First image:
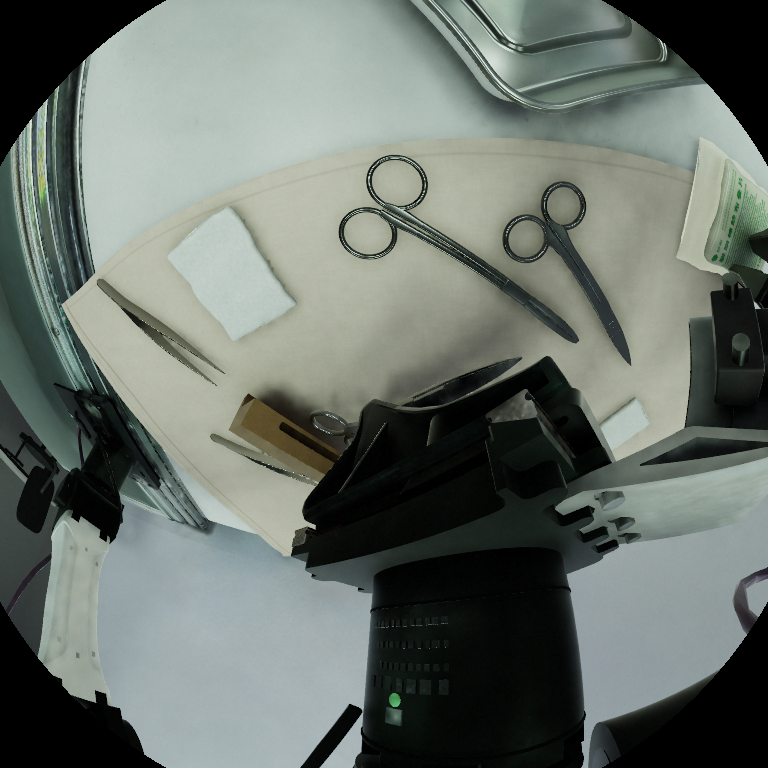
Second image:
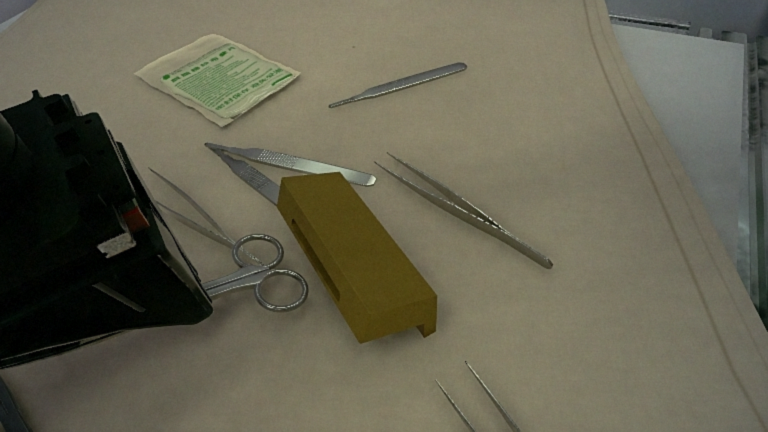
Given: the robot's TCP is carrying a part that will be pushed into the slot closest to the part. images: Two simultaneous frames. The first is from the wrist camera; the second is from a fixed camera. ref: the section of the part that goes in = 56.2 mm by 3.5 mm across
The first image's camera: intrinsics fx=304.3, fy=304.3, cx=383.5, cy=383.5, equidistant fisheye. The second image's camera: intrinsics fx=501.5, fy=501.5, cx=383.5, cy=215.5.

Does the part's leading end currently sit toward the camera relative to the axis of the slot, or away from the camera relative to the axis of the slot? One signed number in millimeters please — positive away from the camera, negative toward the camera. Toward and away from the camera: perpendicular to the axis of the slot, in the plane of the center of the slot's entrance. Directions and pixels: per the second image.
15
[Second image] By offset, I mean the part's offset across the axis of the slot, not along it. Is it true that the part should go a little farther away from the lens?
No
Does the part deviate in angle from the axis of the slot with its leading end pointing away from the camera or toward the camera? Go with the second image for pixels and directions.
Toward
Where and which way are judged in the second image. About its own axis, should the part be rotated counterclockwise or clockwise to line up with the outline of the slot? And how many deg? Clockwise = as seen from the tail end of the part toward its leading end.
0.1 degrees counterclockwise
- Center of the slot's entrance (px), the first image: (315, 446)
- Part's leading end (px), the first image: (336, 438)
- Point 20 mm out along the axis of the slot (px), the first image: (329, 444)
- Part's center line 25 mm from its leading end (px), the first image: (356, 430)
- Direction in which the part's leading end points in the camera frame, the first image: [-0.64, 0.35, 0.68]
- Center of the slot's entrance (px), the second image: (314, 257)
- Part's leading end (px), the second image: (293, 262)
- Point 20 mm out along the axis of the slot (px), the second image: (277, 264)
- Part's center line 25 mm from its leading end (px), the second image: (248, 278)
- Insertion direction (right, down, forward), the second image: [0.83, -0.14, 0.55]
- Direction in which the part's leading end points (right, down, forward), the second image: [0.82, -0.27, 0.51]
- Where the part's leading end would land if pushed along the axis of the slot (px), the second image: (303, 260)
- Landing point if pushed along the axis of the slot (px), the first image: (331, 439)
